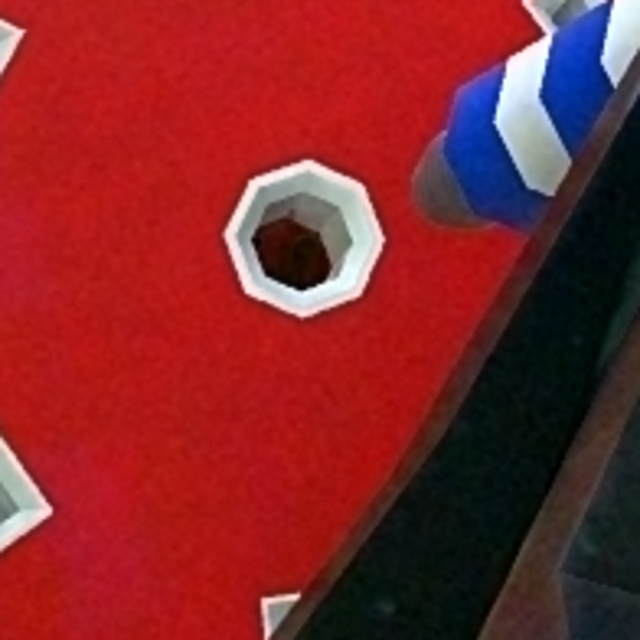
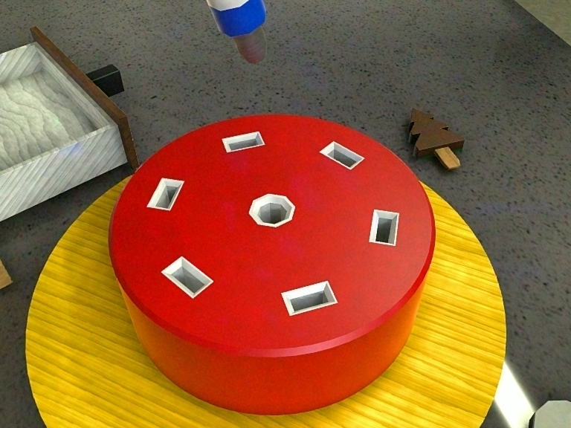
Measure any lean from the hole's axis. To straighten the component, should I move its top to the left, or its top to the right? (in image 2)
Top to the right
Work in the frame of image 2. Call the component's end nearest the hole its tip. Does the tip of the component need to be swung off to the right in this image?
No.
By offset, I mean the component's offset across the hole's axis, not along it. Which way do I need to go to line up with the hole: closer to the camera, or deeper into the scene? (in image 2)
Closer to the camera.
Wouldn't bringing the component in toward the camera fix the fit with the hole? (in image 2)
Yes
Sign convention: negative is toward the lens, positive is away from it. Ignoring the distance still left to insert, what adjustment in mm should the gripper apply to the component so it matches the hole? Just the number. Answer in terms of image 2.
-7.9
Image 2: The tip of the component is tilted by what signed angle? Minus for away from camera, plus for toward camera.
-5°
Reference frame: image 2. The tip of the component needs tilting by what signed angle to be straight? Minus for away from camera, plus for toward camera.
+5°
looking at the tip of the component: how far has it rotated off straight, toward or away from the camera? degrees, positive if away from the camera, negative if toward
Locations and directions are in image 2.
+5°
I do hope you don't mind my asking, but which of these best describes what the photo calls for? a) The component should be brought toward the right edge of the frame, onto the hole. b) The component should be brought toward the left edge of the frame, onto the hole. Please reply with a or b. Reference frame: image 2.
a
